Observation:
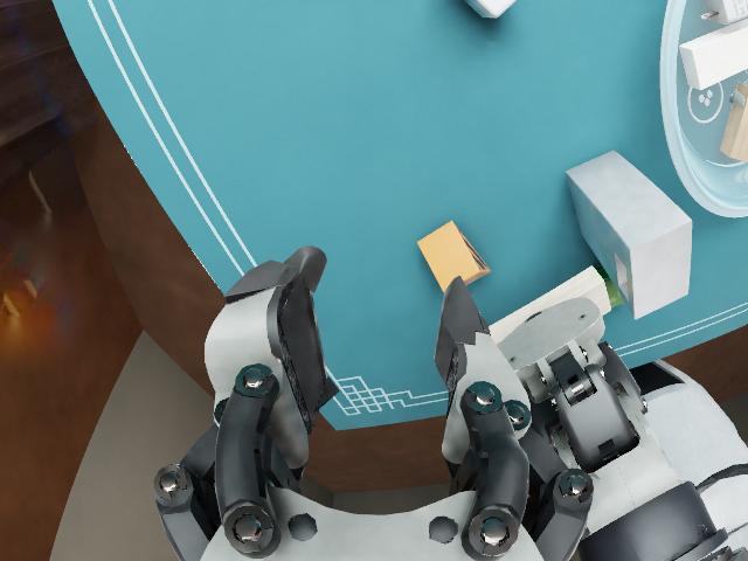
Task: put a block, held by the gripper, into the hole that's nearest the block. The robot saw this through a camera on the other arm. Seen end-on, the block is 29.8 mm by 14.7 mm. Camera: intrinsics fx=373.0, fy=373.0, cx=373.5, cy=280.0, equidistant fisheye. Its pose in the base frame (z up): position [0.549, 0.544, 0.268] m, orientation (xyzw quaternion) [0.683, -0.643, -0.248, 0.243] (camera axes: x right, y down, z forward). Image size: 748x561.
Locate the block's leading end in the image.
(602, 288)

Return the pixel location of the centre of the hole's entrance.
(622, 277)

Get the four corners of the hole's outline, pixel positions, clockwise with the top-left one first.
(614, 251), (625, 268), (628, 302), (618, 285)

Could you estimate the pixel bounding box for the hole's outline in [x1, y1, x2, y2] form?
[614, 251, 628, 302]

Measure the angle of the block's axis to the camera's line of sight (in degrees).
79

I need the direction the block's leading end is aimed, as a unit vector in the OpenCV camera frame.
[0.81, -0.50, -0.32]

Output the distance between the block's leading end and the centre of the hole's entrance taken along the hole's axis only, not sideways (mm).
15

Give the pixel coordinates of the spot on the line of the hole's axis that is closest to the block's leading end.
(601, 286)

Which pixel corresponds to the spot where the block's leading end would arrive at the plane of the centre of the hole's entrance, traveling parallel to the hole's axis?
(623, 278)

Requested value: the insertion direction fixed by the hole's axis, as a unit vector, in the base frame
[0.56, -0.83, 0.00]

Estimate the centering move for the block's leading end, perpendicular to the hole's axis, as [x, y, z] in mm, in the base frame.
[-0.2, -0.1, -1.7]

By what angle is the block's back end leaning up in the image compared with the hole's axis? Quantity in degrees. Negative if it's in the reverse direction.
-8

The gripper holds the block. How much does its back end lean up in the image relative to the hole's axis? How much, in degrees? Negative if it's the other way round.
-8

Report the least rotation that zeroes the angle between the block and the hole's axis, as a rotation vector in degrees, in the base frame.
[-5, -3, -5]

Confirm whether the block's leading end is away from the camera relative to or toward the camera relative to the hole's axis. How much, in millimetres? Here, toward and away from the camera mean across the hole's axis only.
Hard to tell from this view: probably between 12 mm toward and 1 mm away. A closer look or another angle would help.
